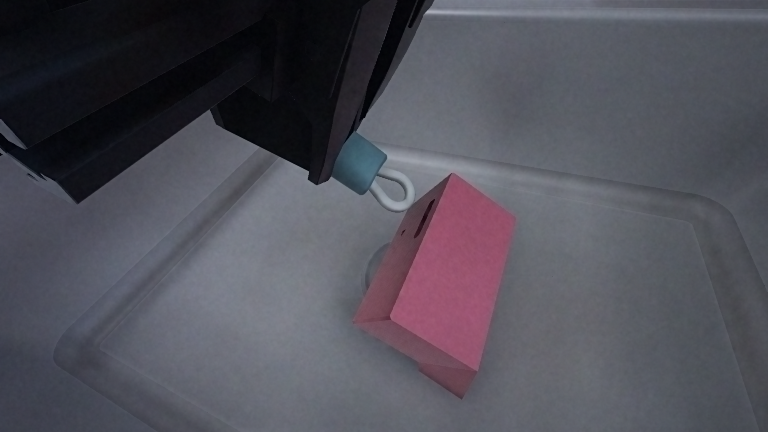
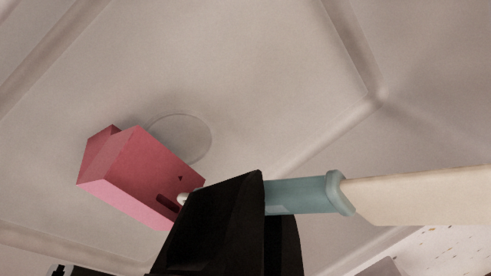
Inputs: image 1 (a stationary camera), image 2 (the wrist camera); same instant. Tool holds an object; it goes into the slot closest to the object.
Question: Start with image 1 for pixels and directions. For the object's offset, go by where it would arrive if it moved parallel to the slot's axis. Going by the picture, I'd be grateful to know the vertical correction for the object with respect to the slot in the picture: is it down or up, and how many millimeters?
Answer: Down, 2 mm
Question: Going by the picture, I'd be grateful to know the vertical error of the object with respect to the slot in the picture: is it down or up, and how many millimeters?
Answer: Up, 2 mm
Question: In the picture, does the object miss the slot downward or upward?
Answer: It misses upward in the picture.
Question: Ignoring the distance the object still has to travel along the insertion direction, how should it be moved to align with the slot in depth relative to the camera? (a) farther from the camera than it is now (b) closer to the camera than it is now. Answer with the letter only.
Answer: b
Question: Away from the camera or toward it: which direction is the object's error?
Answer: Away from the camera.
